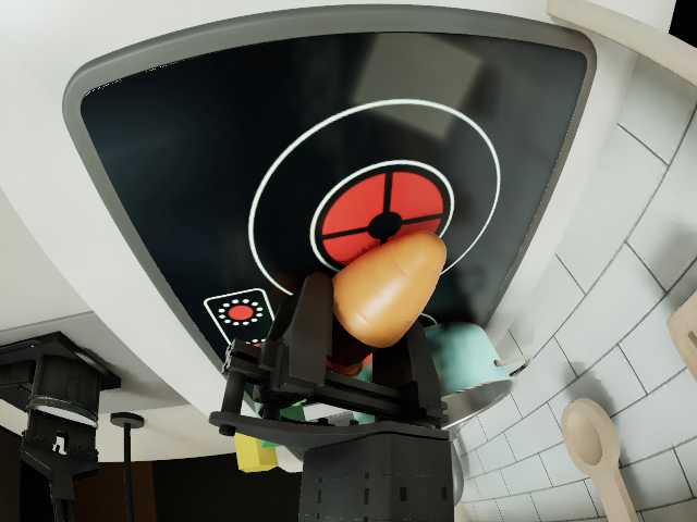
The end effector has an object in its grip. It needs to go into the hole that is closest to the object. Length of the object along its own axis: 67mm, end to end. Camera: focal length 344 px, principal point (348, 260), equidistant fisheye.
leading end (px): (337, 336)
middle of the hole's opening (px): (335, 342)
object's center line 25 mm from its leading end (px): (370, 305)
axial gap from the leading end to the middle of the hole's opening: 0.47 cm
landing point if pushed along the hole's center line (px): (330, 341)
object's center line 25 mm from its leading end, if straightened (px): (375, 305)

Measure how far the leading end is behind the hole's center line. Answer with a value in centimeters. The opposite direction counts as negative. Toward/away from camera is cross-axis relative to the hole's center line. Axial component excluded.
-0.19

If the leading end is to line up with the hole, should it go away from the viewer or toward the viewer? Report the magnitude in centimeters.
away, 0.19 cm

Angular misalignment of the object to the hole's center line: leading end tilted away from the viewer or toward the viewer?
away

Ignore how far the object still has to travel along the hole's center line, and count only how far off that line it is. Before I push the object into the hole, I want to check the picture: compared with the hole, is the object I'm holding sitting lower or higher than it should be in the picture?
higher
